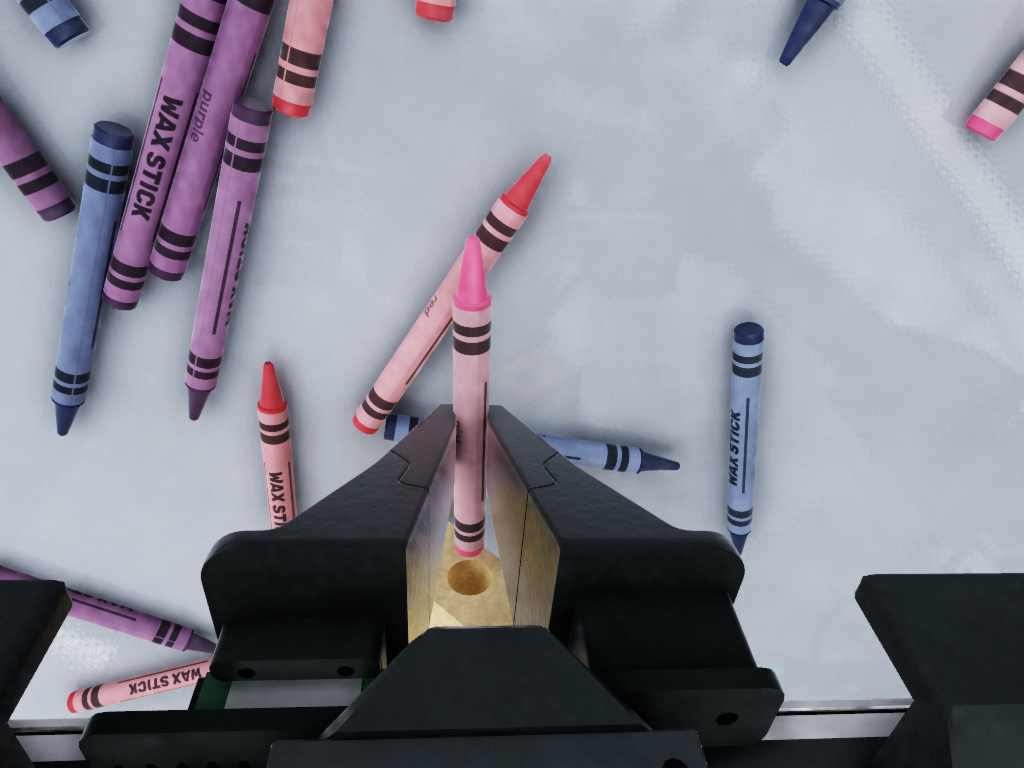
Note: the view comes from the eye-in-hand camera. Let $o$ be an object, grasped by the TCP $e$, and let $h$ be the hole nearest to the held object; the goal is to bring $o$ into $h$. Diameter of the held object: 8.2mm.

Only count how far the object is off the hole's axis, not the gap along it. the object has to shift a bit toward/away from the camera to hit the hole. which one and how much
toward, 4.6 mm

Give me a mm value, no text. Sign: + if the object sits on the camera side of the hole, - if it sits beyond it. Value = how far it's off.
-4.6

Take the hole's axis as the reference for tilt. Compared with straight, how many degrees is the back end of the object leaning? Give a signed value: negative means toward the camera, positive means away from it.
-3°

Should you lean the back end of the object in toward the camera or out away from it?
away
